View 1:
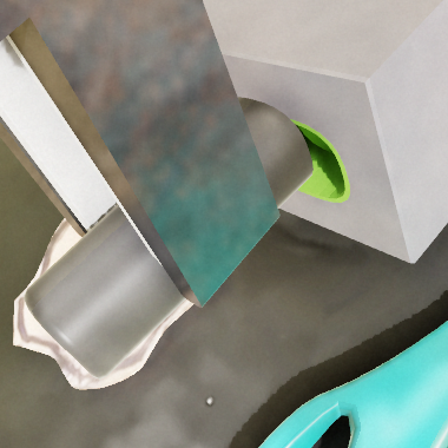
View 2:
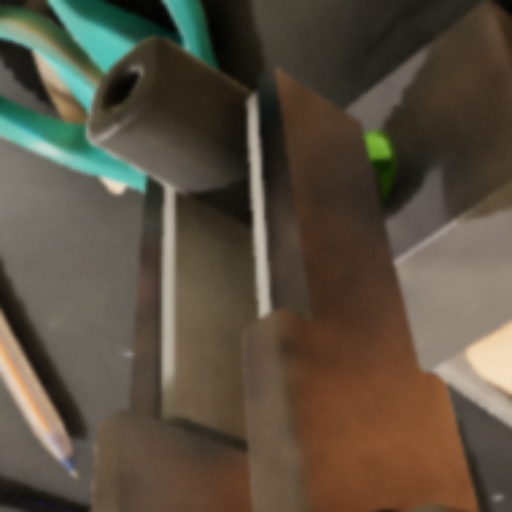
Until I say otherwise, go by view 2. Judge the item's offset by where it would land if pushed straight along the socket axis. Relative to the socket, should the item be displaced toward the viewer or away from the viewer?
Away from the viewer
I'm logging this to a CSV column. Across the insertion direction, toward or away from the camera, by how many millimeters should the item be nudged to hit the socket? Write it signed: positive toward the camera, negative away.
-7
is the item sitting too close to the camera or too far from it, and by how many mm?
too close to the camera, 7 mm
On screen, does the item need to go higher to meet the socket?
Yes
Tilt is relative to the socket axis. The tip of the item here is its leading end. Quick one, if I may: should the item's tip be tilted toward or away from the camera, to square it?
Toward
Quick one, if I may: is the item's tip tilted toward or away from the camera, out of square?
Away
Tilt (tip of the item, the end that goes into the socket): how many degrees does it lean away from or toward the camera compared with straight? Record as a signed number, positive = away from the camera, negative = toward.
1.6°
